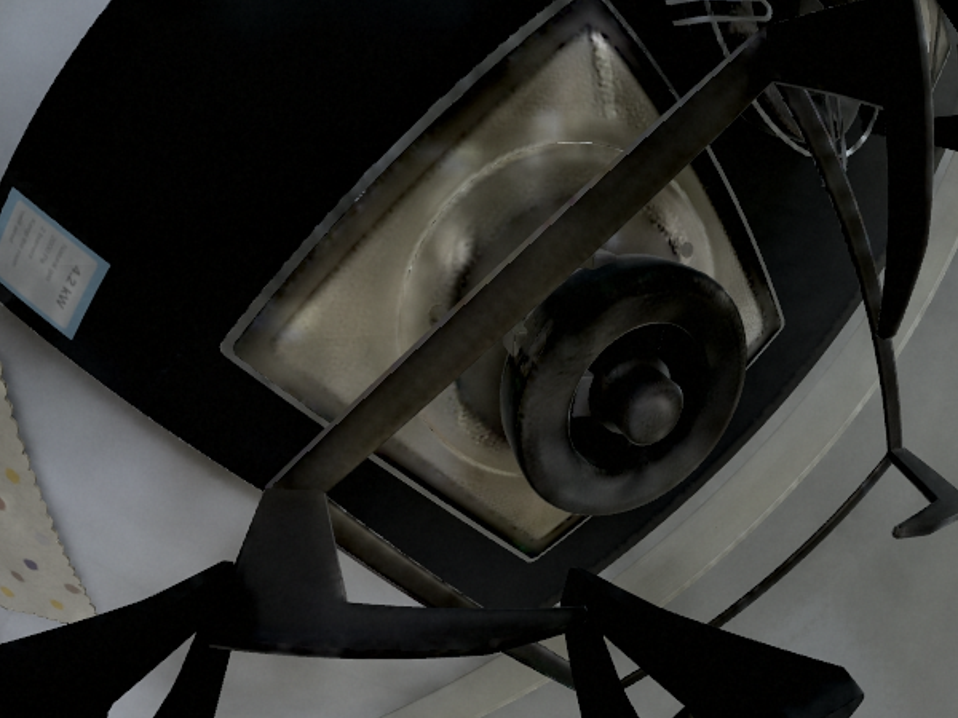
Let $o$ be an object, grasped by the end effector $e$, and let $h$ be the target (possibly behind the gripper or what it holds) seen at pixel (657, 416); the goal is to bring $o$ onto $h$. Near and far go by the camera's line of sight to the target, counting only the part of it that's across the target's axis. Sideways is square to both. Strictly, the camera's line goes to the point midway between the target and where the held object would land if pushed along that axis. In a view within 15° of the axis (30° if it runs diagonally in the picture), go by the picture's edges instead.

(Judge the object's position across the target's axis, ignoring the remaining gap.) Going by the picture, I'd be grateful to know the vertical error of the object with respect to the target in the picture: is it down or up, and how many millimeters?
Down, 2 mm
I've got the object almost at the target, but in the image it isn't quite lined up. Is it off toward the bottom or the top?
bottom
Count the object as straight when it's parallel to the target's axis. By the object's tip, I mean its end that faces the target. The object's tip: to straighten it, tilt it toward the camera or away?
Toward, by 8°.
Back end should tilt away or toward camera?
away
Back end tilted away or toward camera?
toward
